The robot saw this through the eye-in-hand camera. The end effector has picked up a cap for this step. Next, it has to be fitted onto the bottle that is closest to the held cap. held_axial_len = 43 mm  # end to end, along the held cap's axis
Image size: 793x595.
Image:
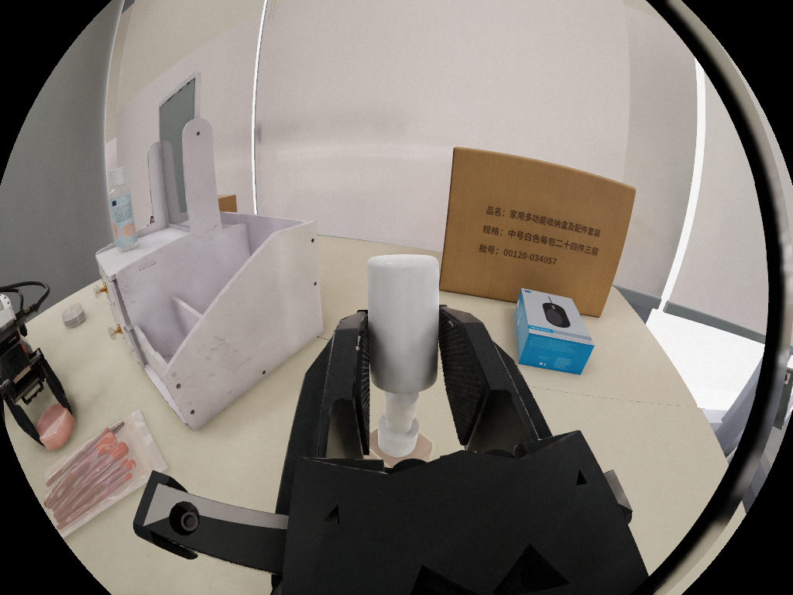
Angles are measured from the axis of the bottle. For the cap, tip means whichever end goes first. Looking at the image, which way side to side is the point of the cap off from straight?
Right

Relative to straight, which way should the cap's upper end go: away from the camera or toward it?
Its upper end should go toward the camera.

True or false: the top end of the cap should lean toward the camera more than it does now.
True

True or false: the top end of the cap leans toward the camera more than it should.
False

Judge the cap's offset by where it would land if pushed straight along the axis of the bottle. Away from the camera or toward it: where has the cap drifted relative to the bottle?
Toward it
